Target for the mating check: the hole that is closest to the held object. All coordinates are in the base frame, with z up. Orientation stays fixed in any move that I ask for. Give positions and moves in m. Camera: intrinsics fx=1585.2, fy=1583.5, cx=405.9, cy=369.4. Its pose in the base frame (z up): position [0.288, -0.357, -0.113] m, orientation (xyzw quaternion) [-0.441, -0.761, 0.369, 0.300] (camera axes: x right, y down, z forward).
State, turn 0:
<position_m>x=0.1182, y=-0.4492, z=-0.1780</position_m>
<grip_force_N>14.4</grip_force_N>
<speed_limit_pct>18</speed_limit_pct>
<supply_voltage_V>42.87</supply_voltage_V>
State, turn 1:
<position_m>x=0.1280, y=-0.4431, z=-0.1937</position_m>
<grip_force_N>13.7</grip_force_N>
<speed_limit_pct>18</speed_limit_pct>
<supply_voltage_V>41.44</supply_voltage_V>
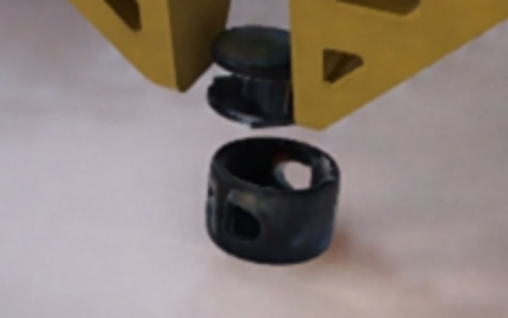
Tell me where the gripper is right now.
x=0.1280, y=-0.4431, z=-0.1937

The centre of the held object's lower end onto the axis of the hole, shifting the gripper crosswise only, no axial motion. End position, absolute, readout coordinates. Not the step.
x=0.1296, y=-0.4392, z=-0.1937

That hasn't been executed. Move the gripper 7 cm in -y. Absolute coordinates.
x=0.1280, y=-0.5131, z=-0.1937

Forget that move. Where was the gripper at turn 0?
x=0.1182, y=-0.4492, z=-0.1780
